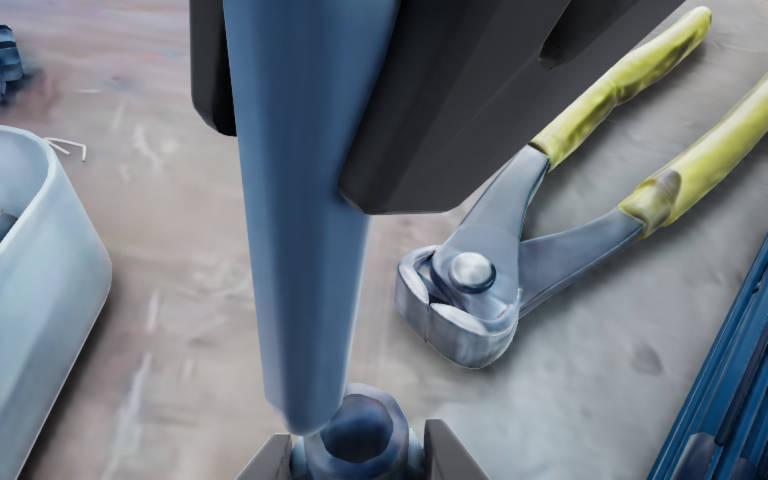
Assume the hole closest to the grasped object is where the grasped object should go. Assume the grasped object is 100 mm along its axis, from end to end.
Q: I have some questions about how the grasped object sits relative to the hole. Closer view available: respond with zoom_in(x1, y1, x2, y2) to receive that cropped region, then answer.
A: zoom_in(200, 200, 480, 480)
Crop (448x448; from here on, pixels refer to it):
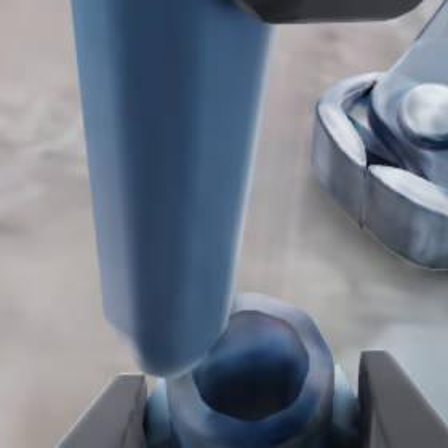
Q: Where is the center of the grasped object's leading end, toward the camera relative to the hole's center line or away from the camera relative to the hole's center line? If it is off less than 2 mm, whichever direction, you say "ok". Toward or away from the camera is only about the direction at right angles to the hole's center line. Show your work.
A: Leading end at (167, 340), hole at (250, 364)
Gap along the axis ≈ 3.6 mm
Pushed straight in, it lands at (170, 359)
Its miss has a component of 13.3 px away from the camera
Scale that way ≈ 10.51 px/mm
Offset = 13.3 / 10.51 = 1.3 mm
So: ok
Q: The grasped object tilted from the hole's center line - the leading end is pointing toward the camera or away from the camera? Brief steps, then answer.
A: Leading end at (167, 340)
30 mm back along its center line: (171, 164)
If it were straight, that would be at (137, 128)
The difference has a component of 37.3 px toward the camera
At about 12.41 px/mm, that's 37.3 / 12.41 = 3.0 mm
Its back end leans asin(3.0 / 30) = 6° that way, so its leading end points away from the camera
So: away
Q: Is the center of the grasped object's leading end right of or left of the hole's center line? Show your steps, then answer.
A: Leading end at (167, 340), hole at (250, 364)
Gap along the axis ≈ 3.6 mm
Pushed straight in, it lands at (170, 359)
Its miss has a component of 79.5 px left
Scale that way ≈ 11.33 px/mm
Offset = 79.5 / 11.33 = 7.0 mm
So: left
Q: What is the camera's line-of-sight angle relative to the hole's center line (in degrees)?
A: 25°
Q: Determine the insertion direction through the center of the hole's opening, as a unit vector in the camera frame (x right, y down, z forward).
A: [-0.02, 0.66, 0.75]
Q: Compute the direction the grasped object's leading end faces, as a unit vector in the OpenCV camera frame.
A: [-0.10, 0.58, 0.81]
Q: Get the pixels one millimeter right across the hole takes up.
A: 11.3
